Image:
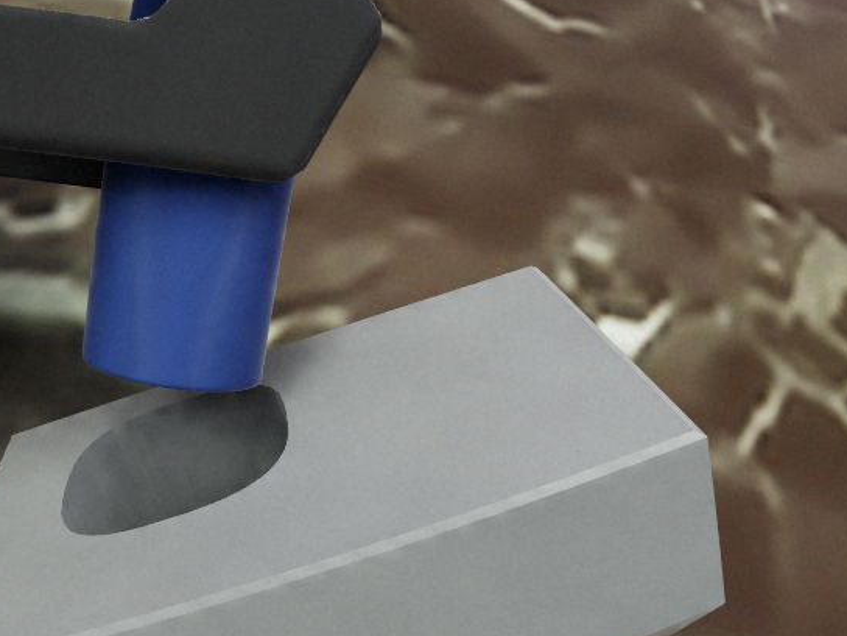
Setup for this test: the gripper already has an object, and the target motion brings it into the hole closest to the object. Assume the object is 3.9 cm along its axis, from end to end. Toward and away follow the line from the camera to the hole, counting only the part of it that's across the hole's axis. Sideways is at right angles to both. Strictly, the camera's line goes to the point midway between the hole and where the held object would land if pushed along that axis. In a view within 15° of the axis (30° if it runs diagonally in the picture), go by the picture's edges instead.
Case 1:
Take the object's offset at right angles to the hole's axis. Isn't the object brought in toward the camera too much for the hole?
No

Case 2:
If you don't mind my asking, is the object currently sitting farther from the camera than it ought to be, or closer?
farther

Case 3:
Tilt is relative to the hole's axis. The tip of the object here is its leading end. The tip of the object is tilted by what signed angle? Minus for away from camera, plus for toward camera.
+6°

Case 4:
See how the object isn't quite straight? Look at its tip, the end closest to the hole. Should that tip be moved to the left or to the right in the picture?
Right

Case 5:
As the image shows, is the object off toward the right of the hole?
Yes
